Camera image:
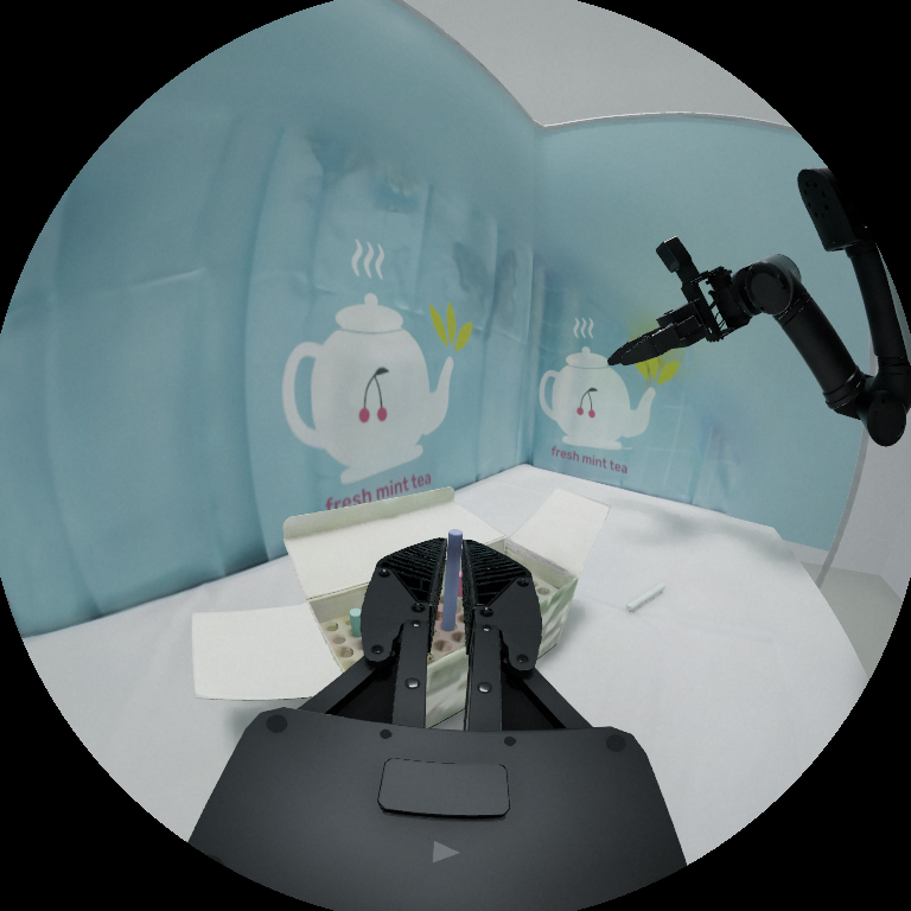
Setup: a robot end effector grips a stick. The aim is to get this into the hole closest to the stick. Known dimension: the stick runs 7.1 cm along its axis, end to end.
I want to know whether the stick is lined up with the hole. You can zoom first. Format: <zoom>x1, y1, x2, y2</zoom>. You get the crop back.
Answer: <zoom>400, 550, 520, 670</zoom>
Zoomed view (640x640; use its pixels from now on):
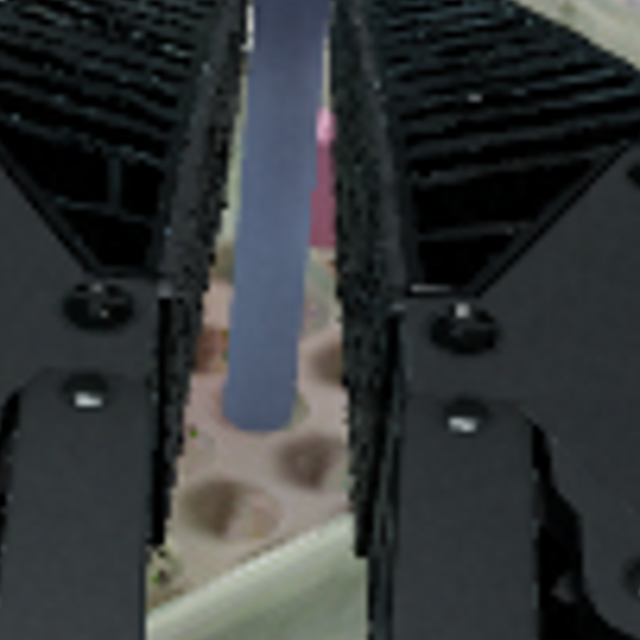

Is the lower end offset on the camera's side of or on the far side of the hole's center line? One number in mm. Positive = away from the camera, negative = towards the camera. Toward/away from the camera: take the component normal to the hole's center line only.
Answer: -3

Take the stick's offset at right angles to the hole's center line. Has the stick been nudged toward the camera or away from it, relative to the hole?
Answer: Toward it

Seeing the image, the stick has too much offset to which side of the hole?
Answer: The left

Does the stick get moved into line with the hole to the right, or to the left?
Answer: right

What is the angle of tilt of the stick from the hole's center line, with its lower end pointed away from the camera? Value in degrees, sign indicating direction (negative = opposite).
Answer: -1.7

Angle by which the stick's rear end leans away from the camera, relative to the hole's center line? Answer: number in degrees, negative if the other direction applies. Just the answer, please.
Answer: 1.7

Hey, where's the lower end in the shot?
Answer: (258, 409)

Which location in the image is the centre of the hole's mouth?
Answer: (273, 407)

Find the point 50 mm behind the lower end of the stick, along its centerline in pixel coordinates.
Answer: (286, 71)

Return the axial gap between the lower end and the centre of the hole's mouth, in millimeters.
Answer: 2 mm

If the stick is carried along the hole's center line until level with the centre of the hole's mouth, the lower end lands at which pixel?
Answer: (257, 420)

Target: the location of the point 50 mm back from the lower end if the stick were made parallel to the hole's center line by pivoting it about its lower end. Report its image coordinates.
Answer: (281, 78)

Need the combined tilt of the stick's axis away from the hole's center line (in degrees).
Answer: 1.7°
